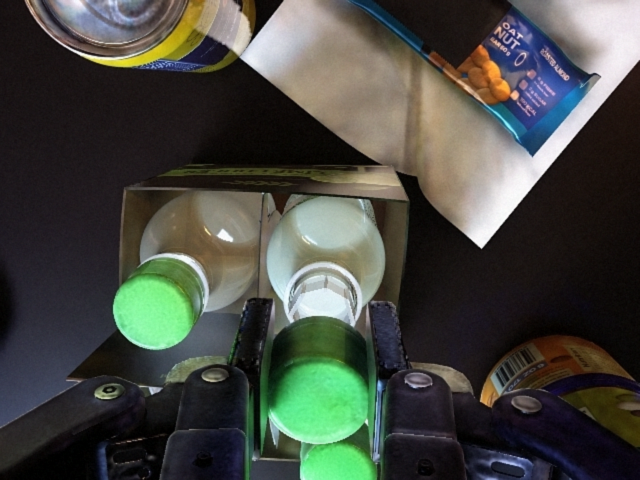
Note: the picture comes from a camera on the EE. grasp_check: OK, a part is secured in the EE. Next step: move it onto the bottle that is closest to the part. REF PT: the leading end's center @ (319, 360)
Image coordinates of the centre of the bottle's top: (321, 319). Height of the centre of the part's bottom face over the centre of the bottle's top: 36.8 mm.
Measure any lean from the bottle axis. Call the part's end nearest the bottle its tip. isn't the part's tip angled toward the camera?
yes

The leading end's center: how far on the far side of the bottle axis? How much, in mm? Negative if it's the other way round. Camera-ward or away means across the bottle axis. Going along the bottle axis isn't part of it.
-2.6

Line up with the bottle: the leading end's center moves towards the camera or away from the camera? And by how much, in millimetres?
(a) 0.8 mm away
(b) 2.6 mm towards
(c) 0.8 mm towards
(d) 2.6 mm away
d
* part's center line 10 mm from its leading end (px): (318, 383)
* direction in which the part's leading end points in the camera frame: [0.02, -0.37, 0.93]
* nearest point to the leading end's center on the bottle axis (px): (318, 370)
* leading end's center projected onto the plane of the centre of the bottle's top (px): (322, 311)
